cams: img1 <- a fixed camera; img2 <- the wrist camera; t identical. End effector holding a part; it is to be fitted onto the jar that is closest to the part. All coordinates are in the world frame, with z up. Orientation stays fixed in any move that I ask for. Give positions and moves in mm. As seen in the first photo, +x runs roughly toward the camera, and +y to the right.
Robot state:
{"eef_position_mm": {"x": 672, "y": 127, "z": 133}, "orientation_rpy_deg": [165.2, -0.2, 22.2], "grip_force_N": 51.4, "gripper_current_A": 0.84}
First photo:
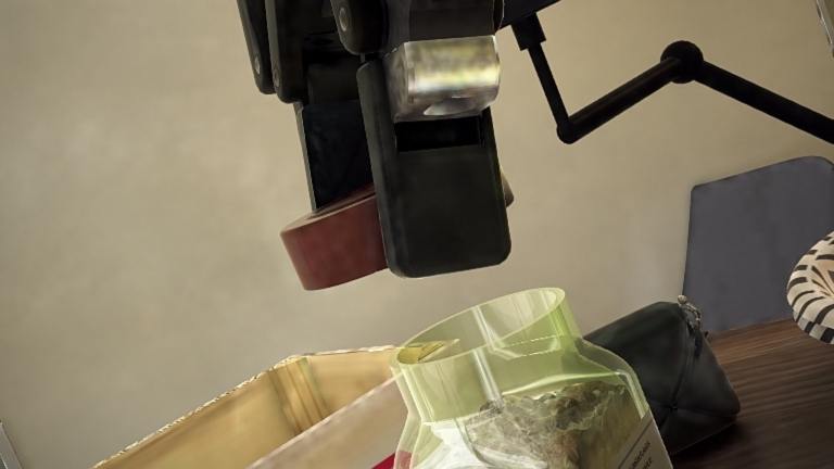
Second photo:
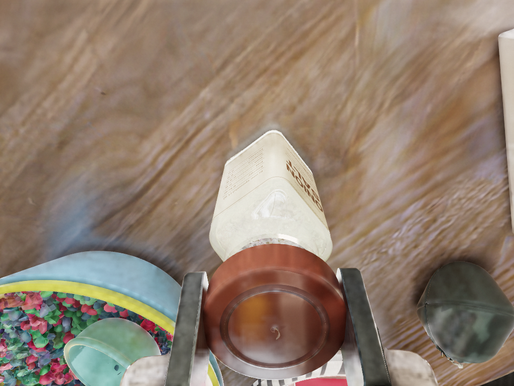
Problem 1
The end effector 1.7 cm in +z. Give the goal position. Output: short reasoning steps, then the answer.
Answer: Now at {"x": 672, "y": 127, "z": 133}
Move by {"x": 0, "y": 0, "z": 17}
x: 672 + 0 = 672
y: 127 + 0 = 127
z: 133 + 17 = 150
So: {"x": 672, "y": 127, "z": 150}
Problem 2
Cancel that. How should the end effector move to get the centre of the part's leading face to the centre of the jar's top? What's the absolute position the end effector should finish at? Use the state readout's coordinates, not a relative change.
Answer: {"x": 670, "y": 133, "z": 112}
